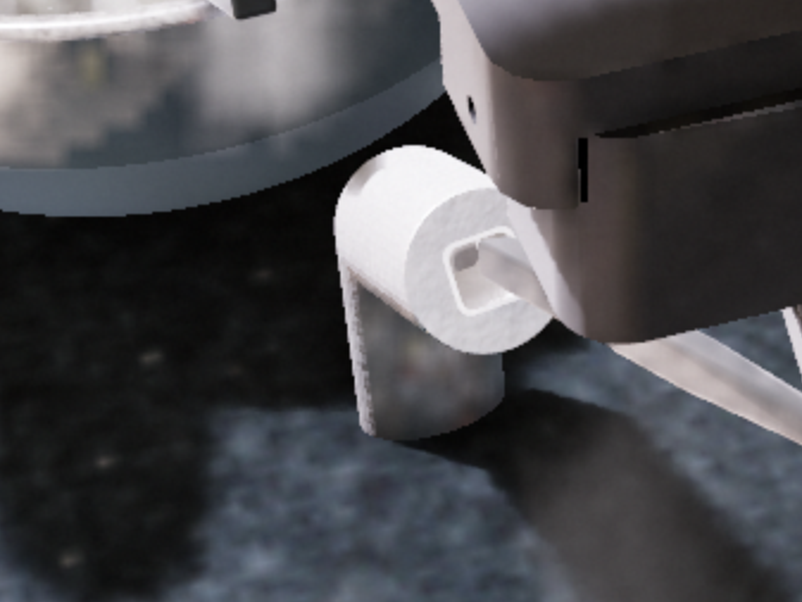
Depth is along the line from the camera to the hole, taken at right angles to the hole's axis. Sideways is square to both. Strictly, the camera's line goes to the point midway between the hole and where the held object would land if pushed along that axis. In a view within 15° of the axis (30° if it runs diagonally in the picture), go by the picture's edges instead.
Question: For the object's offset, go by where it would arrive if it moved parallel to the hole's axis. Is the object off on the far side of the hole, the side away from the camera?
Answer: No
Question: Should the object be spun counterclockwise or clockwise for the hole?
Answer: Counterclockwise
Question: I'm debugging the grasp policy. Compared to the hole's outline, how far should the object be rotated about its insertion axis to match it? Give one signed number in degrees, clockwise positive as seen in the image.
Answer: -12°
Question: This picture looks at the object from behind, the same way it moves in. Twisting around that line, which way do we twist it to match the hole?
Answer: Counterclockwise.
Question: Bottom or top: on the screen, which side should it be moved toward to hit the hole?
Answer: bottom
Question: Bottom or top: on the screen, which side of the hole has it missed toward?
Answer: top
